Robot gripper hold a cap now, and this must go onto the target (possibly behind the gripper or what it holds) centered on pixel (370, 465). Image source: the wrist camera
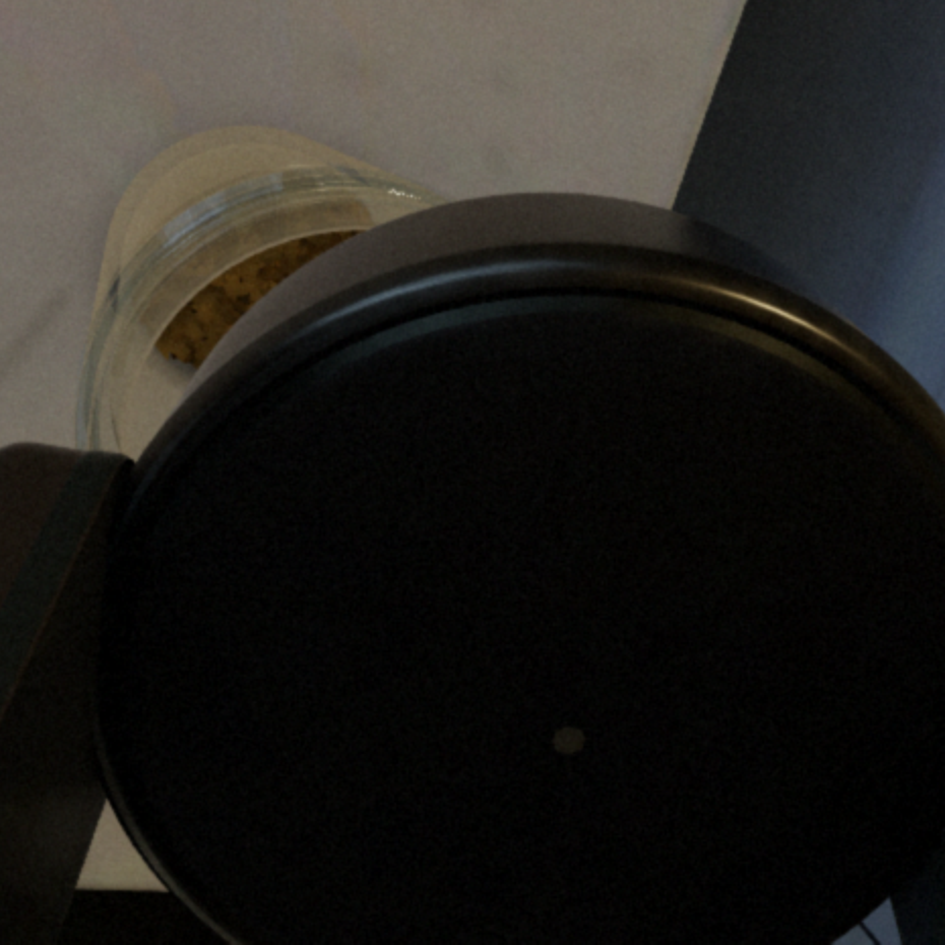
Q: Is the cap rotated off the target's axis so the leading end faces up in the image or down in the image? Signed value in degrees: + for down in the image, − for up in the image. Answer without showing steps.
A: -3
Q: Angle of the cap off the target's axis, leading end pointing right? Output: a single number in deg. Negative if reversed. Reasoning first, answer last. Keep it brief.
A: Leading end at (547, 579)
10 mm back along its center line: (561, 668)
If it were straight, that would be at (608, 655)
The difference has a component of 45.8 px left
At about 16.69 px/mm, that's 45.8 / 16.69 = 2.7 mm
Its back end leans asin(2.7 / 10) = 16° that way, so its leading end points right
Answer: 16
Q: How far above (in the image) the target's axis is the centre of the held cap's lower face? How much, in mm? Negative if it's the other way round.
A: 1.6
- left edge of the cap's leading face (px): (148, 593)
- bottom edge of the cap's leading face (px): (549, 873)
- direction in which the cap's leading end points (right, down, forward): [-0.10, -0.40, 0.91]
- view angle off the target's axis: 23 degrees
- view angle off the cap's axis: 30 degrees
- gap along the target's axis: 28.4 mm
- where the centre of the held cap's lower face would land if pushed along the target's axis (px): (436, 439)
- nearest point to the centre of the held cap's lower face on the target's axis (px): (460, 618)
